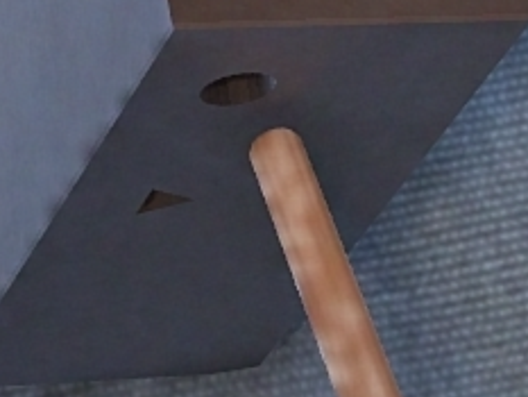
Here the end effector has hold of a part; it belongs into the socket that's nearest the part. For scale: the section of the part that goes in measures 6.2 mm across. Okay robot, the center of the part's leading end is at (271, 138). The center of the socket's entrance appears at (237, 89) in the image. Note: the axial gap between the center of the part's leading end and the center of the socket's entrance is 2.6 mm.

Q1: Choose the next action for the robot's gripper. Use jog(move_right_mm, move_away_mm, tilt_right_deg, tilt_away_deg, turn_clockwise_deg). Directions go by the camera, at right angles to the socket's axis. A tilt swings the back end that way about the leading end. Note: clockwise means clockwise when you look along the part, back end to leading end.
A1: jog(-2.6, -8.5, -9, 9, 0)
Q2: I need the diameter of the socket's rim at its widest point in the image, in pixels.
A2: 77 px
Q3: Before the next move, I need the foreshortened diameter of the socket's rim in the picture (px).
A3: 30 px
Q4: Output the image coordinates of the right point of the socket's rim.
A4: (275, 82)
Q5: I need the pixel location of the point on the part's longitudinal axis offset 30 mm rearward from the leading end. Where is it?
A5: (361, 376)
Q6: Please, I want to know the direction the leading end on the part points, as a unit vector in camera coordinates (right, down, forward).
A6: [-0.33, -0.78, 0.53]
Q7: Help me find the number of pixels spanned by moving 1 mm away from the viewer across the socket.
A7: 3.8
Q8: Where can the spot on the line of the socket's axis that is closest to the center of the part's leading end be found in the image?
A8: (241, 111)
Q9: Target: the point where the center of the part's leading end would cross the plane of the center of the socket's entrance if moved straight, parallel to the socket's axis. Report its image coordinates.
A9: (267, 116)
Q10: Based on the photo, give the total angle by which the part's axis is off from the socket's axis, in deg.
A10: 12 degrees
